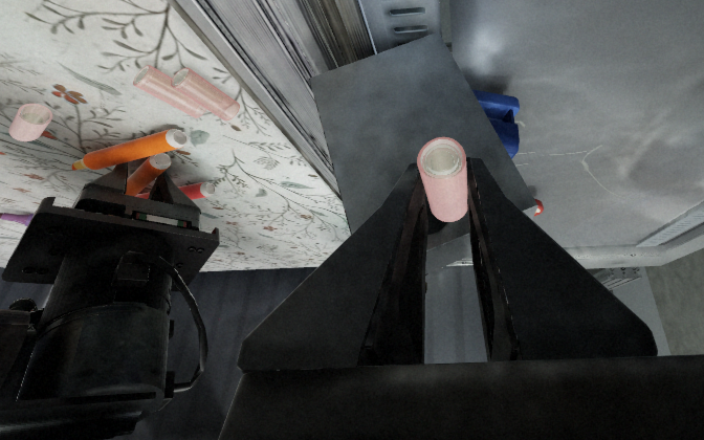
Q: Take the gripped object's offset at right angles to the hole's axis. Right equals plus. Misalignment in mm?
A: 9.2 mm
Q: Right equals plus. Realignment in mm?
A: -9.2 mm
